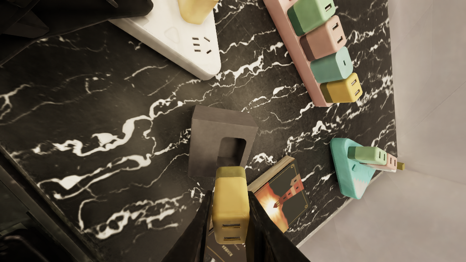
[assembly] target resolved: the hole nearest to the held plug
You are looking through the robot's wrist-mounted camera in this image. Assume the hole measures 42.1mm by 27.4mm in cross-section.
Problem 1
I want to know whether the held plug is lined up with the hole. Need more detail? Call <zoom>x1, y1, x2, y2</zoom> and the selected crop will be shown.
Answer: <zoom>140, 102, 300, 262</zoom>
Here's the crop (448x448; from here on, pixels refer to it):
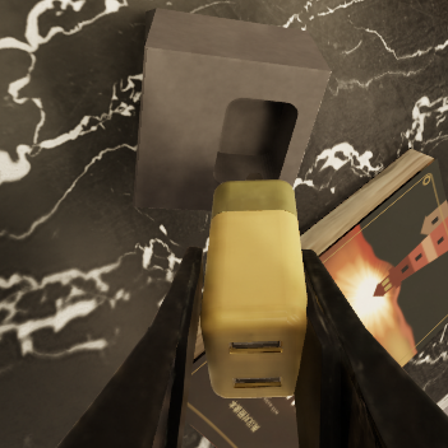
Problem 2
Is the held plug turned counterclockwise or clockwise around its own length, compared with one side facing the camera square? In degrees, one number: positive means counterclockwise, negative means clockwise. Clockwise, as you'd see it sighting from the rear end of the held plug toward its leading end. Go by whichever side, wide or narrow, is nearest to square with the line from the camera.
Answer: +1
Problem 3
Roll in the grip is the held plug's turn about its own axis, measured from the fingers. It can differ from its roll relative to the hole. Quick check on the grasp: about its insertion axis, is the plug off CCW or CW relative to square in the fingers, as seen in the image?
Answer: CCW
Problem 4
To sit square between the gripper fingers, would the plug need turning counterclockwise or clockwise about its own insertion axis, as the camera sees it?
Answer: Clockwise
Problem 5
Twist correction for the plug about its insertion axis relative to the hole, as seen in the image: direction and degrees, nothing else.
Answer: clockwise 13°
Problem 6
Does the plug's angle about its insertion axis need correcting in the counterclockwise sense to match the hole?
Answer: No.
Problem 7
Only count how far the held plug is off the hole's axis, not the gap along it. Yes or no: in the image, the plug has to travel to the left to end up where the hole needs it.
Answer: No
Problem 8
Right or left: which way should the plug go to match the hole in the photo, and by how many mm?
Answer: Right, 2.3 mm
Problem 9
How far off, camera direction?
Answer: 13.1 mm too far from the camera.
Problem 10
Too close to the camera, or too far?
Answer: Too far.
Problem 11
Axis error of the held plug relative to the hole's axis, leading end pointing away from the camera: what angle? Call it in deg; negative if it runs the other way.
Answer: 0
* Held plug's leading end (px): (255, 186)
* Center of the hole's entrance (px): (254, 145)
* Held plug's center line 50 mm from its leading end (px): (256, 318)
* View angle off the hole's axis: 39°
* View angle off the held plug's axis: 45°
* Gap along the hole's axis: 8.4 mm
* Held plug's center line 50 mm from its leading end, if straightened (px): (275, 315)
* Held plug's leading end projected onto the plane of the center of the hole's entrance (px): (252, 171)
